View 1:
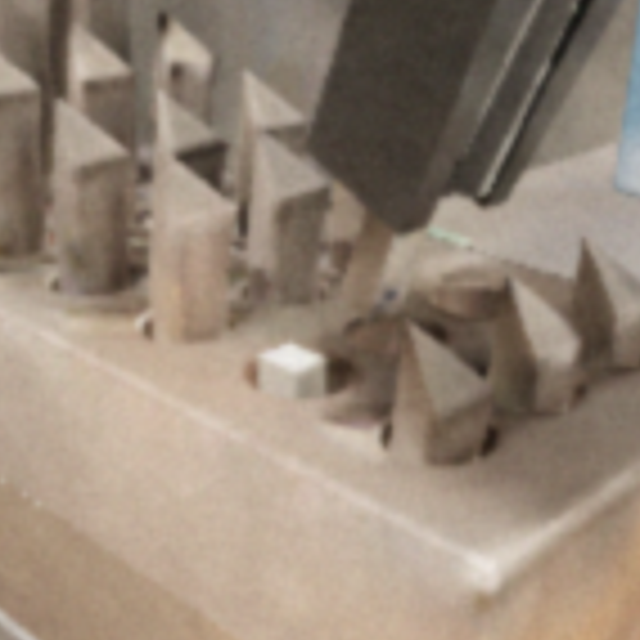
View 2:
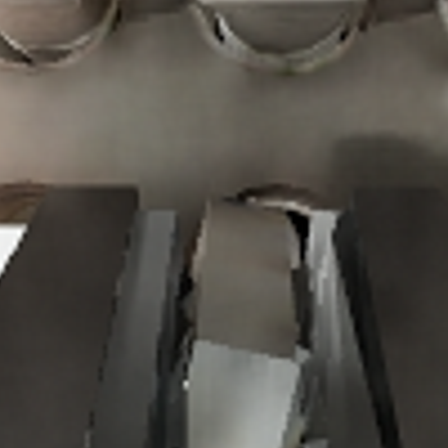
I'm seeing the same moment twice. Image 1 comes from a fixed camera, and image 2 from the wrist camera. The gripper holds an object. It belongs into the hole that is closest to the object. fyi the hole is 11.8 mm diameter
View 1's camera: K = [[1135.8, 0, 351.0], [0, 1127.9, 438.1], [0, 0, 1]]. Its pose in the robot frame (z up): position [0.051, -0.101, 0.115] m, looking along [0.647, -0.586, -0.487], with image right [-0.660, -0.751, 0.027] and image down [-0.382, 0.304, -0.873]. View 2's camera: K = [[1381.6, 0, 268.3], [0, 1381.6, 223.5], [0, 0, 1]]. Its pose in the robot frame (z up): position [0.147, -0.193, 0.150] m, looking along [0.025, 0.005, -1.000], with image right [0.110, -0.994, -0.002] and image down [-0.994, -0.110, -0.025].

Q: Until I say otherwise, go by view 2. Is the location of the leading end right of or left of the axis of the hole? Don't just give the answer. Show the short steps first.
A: Leading end at (244, 247), hole at (276, 282)
Gap along the axis ≈ 3.6 mm
Pushed straight in, it lands at (245, 247)
Its miss has a component of 30.6 px left
Scale that way ≈ 14.82 px/mm
Offset = 30.6 / 14.82 = 2.1 mm
Answer: left
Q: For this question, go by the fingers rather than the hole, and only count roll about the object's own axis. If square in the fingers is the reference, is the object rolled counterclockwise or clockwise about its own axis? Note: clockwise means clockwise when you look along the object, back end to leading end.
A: clockwise
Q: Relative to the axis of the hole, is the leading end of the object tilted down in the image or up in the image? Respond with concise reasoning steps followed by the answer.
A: Leading end at (244, 247)
20 mm back along its center line: (244, 360)
If it were straight, that would be at (236, 243)
The difference has a component of 116.7 px down in the image
At about 19.74 px/mm, that's 116.7 / 19.74 = 5.9 mm
Its back end leans asin(5.9 / 20) = 17° that way, so its leading end points up in the image
Answer: up
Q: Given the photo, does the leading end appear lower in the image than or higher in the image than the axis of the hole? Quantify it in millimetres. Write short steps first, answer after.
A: Leading end at (244, 247), hole at (276, 282)
Gap along the axis ≈ 3.6 mm
Pushed straight in, it lands at (245, 247)
Its miss has a component of 34.7 px up in the image
Scale that way ≈ 14.83 px/mm
Offset = 34.7 / 14.83 = 2.3 mm
Answer: 2.3 mm higher
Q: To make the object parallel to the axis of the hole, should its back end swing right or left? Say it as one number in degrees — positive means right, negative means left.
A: -1
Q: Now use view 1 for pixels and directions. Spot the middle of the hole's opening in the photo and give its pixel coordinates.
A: (395, 333)
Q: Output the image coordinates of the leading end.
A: (371, 306)
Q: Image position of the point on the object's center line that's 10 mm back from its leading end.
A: (394, 238)
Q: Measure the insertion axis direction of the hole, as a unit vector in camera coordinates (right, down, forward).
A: [-0.03, 0.87, 0.49]
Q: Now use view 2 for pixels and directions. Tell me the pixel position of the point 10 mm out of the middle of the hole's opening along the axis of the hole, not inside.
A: (276, 285)
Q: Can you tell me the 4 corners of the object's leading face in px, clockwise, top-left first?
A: (209, 193), (300, 214), (278, 300), (189, 280)
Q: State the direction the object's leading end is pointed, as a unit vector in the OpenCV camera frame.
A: [-0.02, -0.27, 0.96]
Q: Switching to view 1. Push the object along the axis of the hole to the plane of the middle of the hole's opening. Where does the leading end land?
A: (370, 332)
